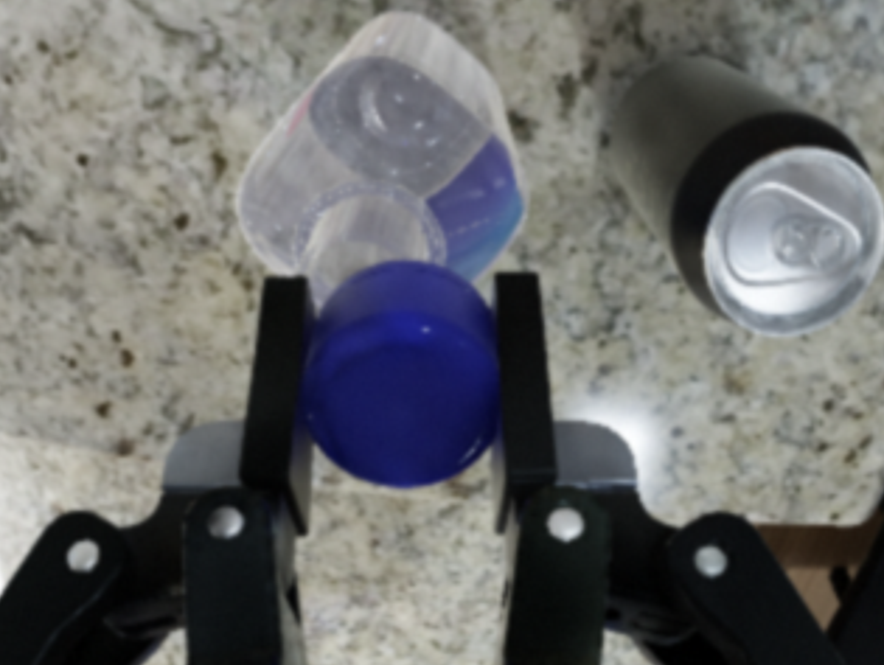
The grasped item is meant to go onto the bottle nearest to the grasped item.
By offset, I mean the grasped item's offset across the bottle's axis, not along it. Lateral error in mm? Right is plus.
9.9 mm

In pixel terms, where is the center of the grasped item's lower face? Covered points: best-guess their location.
x=406, y=344

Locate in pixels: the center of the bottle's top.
x=358, y=294

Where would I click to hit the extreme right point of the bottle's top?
x=424, y=305

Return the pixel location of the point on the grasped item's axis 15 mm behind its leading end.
x=403, y=389

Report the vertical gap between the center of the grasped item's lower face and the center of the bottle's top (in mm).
18.4

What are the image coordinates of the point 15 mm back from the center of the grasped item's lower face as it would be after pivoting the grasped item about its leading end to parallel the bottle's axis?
x=401, y=391

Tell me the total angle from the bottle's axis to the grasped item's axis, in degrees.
2
